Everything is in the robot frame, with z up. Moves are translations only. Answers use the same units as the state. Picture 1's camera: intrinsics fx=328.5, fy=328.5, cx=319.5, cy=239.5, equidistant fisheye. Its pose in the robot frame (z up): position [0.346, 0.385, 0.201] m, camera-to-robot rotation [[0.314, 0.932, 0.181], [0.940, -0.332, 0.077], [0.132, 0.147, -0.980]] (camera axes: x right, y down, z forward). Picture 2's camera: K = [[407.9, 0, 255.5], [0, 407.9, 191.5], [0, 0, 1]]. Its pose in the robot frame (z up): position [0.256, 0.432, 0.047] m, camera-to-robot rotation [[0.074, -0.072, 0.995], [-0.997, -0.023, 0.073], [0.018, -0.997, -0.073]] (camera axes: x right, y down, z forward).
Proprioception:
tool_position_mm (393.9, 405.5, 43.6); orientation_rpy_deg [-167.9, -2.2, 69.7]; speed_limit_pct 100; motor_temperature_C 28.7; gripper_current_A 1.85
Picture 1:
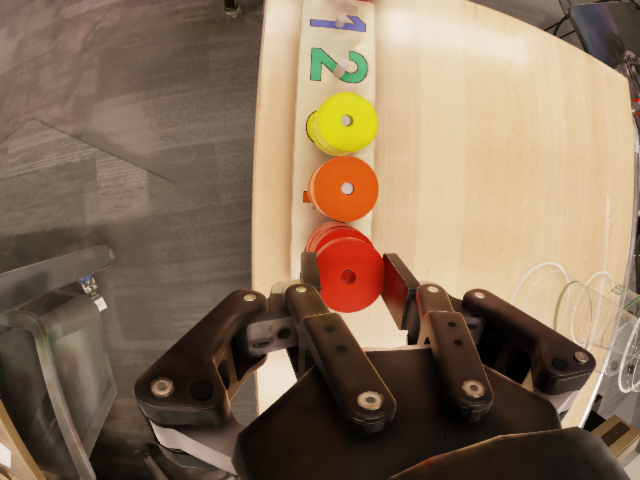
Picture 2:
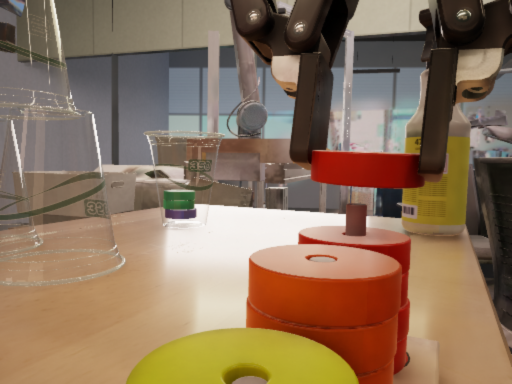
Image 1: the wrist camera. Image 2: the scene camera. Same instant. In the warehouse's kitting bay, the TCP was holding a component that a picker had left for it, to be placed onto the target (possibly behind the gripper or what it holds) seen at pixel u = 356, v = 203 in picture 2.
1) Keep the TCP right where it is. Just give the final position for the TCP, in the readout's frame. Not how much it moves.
(393.9, 405.5, 43.6)
